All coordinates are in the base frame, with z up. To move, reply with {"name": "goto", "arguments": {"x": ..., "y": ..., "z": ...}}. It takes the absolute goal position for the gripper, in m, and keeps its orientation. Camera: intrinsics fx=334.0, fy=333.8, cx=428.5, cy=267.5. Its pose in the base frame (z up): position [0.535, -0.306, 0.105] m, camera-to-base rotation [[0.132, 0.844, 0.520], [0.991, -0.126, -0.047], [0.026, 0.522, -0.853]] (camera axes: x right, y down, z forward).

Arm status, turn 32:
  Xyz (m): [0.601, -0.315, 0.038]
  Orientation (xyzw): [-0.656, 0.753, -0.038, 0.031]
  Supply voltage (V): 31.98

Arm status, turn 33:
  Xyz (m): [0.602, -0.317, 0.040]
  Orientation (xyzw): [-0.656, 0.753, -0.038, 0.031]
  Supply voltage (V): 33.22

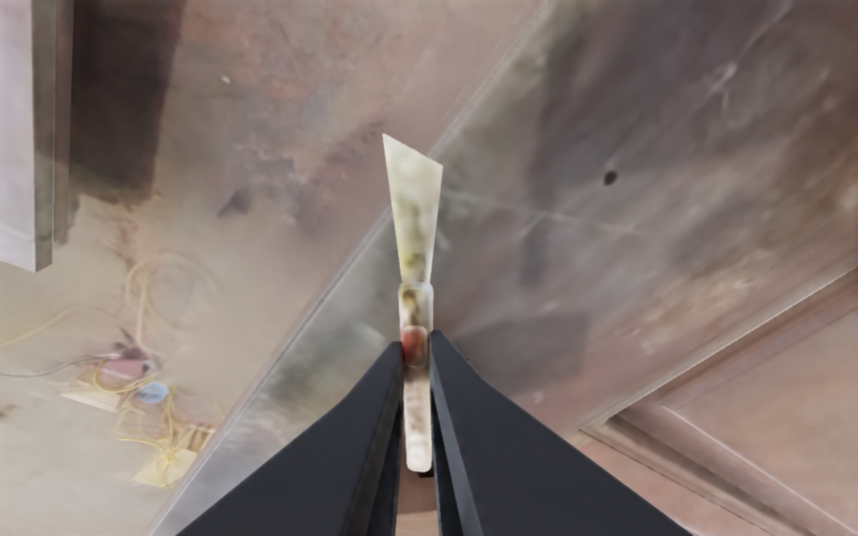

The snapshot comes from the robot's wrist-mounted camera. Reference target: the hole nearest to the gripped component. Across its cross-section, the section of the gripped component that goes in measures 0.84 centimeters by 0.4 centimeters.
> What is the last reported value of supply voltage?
33.22 V
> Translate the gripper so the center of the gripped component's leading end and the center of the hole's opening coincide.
{"name": "goto", "arguments": {"x": 0.621, "y": -0.316, "z": 0.031}}
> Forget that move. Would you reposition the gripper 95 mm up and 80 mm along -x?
{"name": "goto", "arguments": {"x": 0.522, "y": -0.317, "z": 0.135}}
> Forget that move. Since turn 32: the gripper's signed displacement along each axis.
[0.001, -0.002, 0.002]
